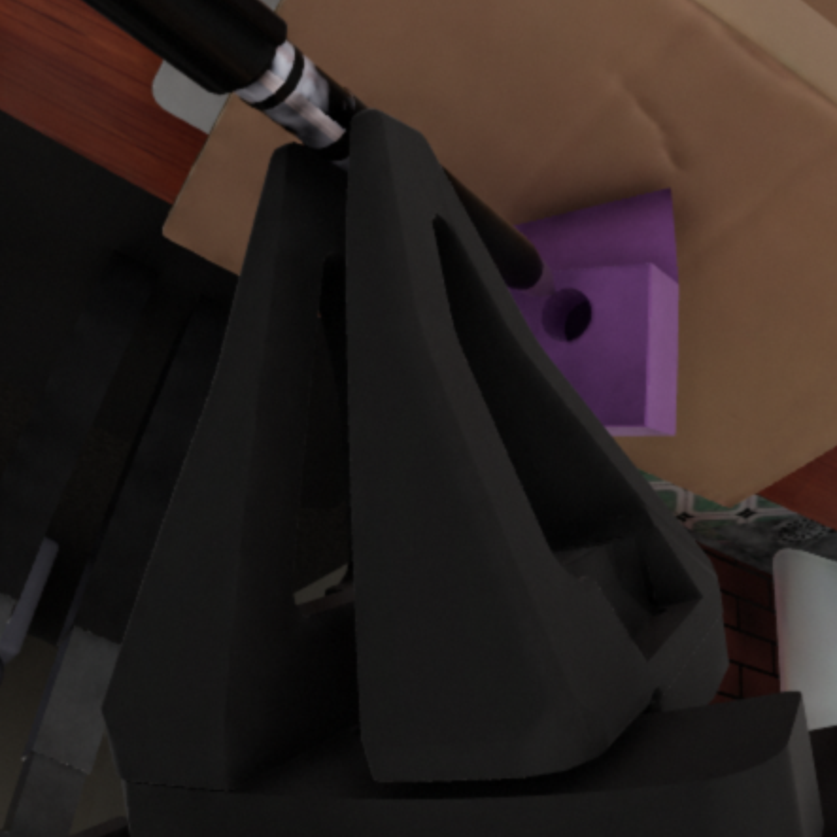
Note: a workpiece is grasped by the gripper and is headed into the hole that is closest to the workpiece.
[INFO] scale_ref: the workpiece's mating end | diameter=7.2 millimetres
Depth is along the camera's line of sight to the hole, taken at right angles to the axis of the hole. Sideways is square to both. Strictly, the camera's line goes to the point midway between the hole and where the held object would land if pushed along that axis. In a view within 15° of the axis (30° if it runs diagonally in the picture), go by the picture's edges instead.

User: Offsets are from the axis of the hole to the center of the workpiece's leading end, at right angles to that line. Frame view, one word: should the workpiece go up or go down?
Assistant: down
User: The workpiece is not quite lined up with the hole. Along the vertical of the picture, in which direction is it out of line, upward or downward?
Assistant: Upward
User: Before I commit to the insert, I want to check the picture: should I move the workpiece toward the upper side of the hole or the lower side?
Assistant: Move it toward the lower side in the picture.
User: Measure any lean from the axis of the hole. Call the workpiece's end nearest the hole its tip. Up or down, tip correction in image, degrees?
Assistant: Up 4°
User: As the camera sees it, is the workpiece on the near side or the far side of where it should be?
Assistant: the far side
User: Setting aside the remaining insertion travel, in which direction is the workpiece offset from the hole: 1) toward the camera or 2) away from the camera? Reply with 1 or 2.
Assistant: 2
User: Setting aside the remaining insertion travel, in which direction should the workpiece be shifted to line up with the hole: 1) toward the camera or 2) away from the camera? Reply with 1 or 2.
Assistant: 1
